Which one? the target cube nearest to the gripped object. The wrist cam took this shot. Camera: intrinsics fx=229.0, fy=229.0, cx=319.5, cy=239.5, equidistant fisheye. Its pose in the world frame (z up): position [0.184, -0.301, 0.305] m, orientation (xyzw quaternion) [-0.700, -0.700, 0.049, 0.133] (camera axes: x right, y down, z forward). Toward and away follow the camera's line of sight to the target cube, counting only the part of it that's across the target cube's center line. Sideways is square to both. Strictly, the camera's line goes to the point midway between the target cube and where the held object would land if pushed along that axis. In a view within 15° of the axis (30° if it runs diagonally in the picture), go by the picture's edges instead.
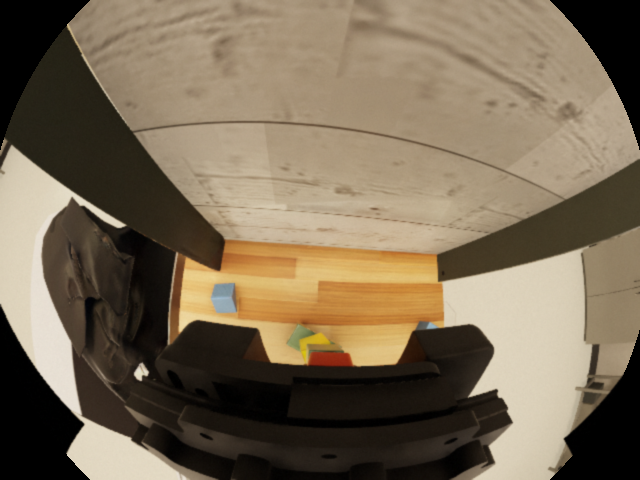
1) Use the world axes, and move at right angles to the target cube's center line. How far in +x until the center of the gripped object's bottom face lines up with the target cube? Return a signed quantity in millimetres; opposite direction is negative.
3.1

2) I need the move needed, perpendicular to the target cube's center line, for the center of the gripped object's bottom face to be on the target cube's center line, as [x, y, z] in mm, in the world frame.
[3.1, 0.0, 0.0]

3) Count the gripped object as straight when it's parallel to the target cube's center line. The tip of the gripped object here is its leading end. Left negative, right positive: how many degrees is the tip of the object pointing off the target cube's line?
10°

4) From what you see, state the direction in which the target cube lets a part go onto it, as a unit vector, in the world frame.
[0.00, 0.00, -1.00]

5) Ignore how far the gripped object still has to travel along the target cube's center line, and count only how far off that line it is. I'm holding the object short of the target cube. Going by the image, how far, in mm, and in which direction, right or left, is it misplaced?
1.4 mm, right

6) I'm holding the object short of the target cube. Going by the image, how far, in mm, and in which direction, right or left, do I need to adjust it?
1.4 mm, left

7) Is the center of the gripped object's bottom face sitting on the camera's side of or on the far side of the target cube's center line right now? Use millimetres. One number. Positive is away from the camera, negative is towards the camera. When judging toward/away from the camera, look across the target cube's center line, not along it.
-2.8

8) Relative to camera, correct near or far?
Far

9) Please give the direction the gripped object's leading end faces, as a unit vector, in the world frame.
[-0.07, 0.16, -0.99]

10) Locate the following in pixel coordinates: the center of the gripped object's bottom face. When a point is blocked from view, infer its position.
(329, 370)

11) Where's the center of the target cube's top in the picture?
(325, 367)

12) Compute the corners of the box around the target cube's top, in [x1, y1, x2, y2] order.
[306, 350, 344, 383]

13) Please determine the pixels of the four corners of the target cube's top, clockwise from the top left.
(308, 350), (344, 350), (342, 383), (306, 383)

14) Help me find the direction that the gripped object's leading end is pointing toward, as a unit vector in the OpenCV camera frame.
[0.04, 0.18, 0.98]

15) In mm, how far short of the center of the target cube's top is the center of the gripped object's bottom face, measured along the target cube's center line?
Can't tell exactly from this far: about 2 to 22 mm. A closer look would help.

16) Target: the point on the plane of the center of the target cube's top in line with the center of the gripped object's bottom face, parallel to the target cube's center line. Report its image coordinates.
(325, 363)

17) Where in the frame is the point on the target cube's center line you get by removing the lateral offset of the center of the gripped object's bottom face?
(329, 374)
